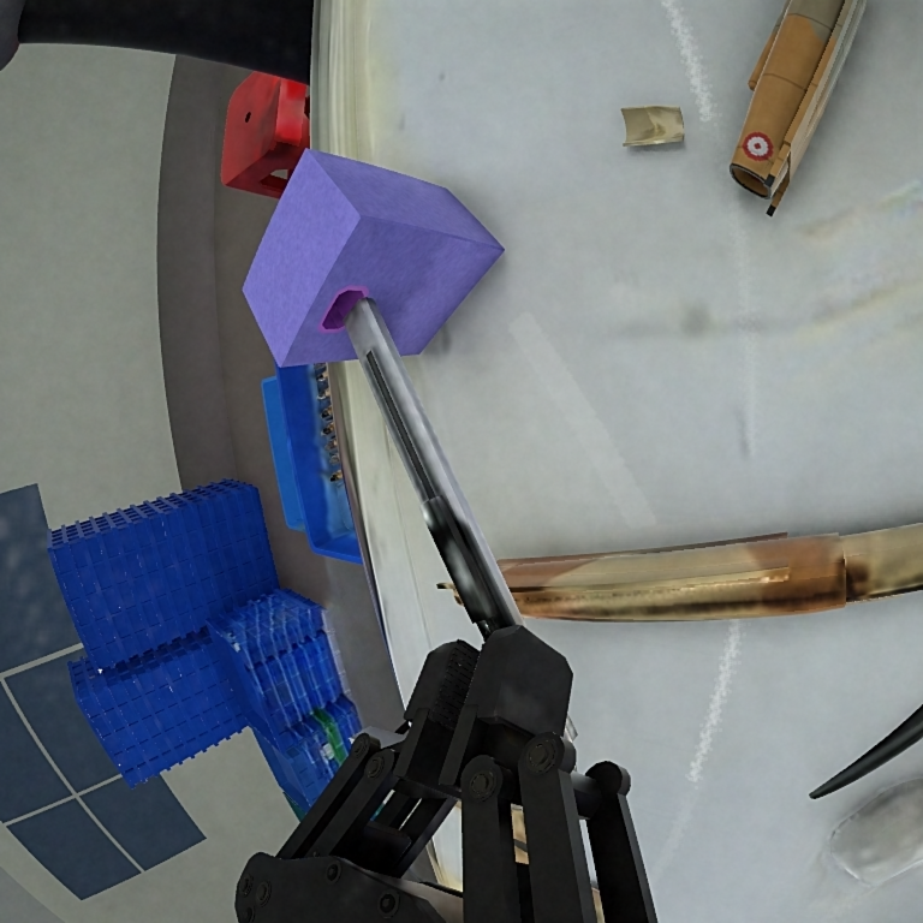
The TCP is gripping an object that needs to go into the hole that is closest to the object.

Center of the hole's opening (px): [342, 310]
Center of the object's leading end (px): [358, 310]
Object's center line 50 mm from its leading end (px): [441, 497]
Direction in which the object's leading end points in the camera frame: [-0.42, -0.89, 0.19]
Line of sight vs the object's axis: 56 degrees
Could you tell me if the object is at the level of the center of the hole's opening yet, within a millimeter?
Yes
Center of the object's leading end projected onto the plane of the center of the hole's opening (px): [357, 309]
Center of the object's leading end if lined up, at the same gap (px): [343, 312]
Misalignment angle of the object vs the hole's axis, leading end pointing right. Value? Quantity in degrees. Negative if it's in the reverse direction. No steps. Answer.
8
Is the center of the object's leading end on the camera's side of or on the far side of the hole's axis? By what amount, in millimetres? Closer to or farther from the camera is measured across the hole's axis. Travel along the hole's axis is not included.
Far side, 3 mm
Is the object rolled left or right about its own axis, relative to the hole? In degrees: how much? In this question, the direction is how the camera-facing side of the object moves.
Right, 3 degrees
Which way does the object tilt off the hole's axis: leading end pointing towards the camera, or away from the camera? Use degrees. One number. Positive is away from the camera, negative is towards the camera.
-1
